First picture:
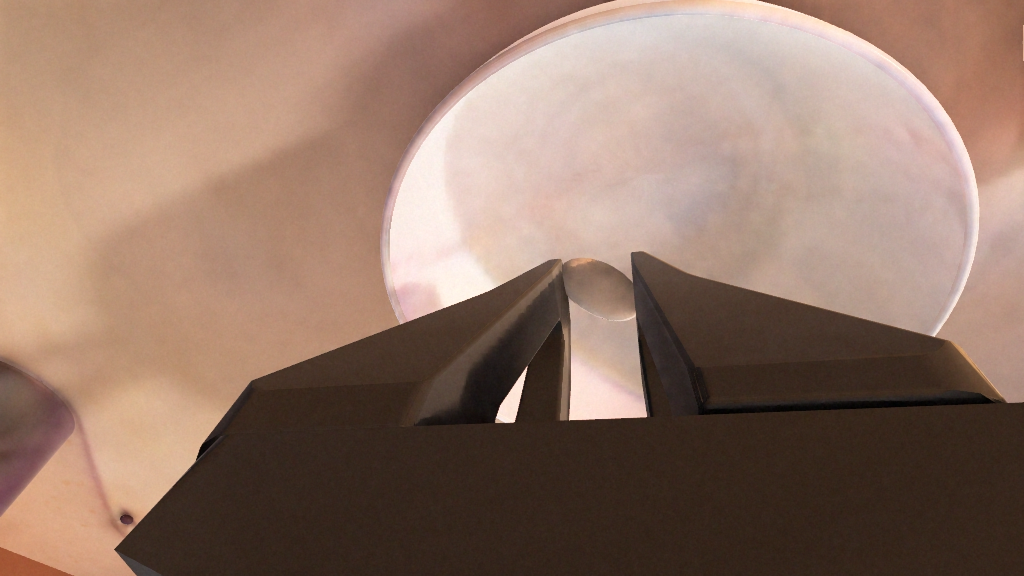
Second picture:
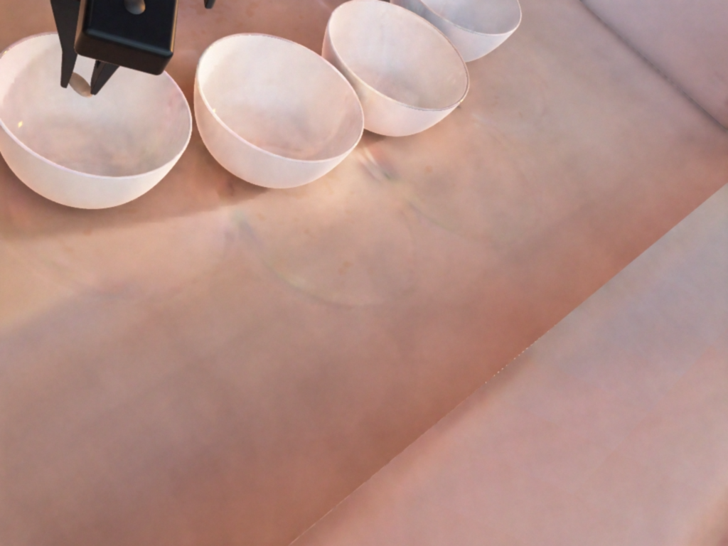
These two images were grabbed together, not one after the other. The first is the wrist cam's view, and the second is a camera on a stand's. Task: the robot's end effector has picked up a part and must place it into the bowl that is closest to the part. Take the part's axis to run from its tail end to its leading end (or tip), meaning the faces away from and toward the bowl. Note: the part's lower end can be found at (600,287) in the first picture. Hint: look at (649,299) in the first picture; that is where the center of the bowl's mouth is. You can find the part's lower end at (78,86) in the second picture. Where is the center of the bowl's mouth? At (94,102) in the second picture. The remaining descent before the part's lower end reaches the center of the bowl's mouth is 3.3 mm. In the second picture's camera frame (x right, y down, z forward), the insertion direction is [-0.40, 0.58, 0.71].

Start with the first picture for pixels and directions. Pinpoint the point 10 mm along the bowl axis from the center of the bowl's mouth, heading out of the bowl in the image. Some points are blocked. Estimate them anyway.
(651,331)
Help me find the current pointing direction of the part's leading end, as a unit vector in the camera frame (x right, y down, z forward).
[0.03, -0.63, 0.78]
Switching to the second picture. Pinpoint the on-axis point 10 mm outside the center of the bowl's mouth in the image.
(97,89)
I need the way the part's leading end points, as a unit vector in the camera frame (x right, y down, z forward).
[-0.50, 0.57, 0.65]
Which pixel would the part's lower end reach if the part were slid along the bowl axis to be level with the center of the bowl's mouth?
(77,90)
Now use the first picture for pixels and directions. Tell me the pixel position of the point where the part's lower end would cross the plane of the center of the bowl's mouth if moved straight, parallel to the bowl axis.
(600,277)
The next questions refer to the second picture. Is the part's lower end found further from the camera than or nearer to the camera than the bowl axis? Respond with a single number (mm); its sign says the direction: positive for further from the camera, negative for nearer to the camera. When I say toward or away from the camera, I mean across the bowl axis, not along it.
5.6
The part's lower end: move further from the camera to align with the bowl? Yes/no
No
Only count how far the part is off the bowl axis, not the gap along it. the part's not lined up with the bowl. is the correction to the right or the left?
to the right
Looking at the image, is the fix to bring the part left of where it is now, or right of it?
The fix is to bring it right.
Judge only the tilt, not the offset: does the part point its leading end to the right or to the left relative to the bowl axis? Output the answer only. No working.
Left
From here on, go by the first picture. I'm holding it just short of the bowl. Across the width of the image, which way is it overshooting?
To the left.
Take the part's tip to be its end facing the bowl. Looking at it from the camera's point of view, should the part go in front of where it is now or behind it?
behind
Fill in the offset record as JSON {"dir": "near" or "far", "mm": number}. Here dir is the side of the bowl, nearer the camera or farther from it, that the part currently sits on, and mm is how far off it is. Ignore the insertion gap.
{"dir": "near", "mm": 6.2}
